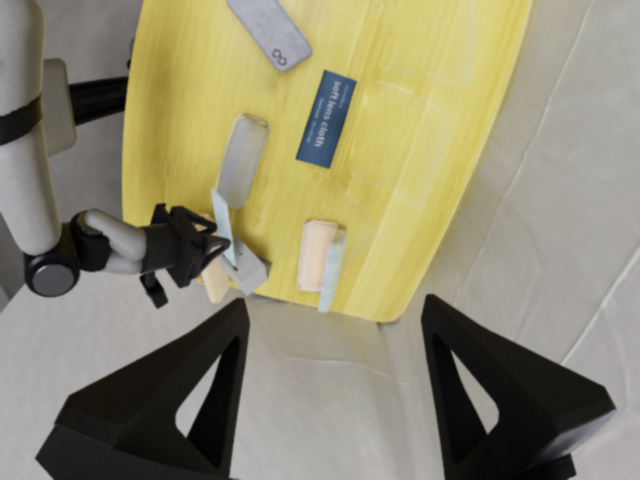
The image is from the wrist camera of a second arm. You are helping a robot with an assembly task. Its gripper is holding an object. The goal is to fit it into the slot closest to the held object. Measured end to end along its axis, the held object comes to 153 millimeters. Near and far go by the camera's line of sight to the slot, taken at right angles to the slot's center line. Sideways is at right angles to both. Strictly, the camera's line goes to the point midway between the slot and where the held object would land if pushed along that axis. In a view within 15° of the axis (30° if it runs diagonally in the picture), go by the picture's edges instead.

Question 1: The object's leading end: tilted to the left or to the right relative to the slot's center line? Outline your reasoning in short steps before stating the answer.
Leading end at [227, 257]
50 mm back along its center line: [225, 241]
If it were straight, that would be at [222, 242]
The difference has a component of 3.0 px to the right
At about 0.63 px/mm, that's 3.0 / 0.63 = 4.8 mm
Its tail end leans asin(4.8 / 50) = 6° that way, so its leading end points to the left
Answer: left
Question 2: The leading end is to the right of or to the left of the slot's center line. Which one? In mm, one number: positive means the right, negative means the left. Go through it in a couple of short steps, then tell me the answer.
Leading end at [227, 257], slot at [229, 262]
Gap along the axis ≈ 13.3 mm
Pushed straight in, it lands at [229, 261]
Its miss has a component of 0.3 px to the left
Scale that way ≈ 0.57 px/mm
Offset = 0.3 / 0.57 = 0.5 mm
Answer: -0.5
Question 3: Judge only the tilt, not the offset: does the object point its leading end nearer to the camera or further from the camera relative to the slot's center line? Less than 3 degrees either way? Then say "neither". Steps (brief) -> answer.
If it were straight, the object would be seen about 31° from end-on
It's seen about 32° from end-on
Its tail end leans 32 - 31 = 1° further from the camera, so its leading end points nearer to the camera
Answer: neither
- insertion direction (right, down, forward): [-0.08, 0.54, 0.84]
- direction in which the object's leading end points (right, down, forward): [-0.16, 0.58, 0.80]
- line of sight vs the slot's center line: 31 degrees
